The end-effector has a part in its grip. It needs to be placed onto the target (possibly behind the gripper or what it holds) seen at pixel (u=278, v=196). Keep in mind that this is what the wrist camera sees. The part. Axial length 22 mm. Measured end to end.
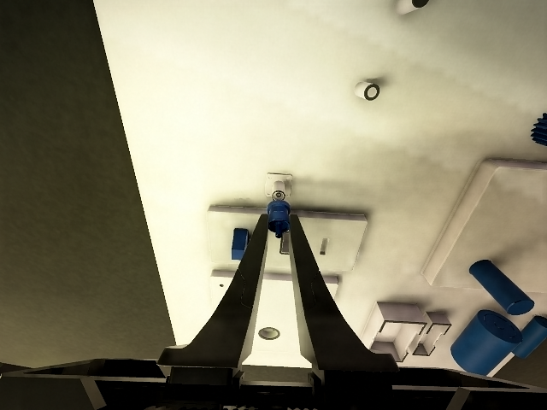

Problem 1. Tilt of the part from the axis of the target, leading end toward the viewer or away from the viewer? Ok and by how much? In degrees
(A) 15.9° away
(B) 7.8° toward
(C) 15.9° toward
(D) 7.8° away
C

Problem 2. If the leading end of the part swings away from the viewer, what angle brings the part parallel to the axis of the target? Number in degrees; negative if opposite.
15.9

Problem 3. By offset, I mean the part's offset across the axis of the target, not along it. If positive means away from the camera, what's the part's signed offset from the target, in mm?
+2.2 mm

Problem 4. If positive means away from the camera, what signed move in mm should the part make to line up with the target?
-2.2 mm
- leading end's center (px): (278,207)
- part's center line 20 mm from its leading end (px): (278,234)
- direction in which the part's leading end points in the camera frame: [0.01, -0.72, 0.69]
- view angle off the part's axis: 46.9°
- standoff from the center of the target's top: 10.1 mm
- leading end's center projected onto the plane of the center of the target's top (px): (278,199)
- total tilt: 15.9°
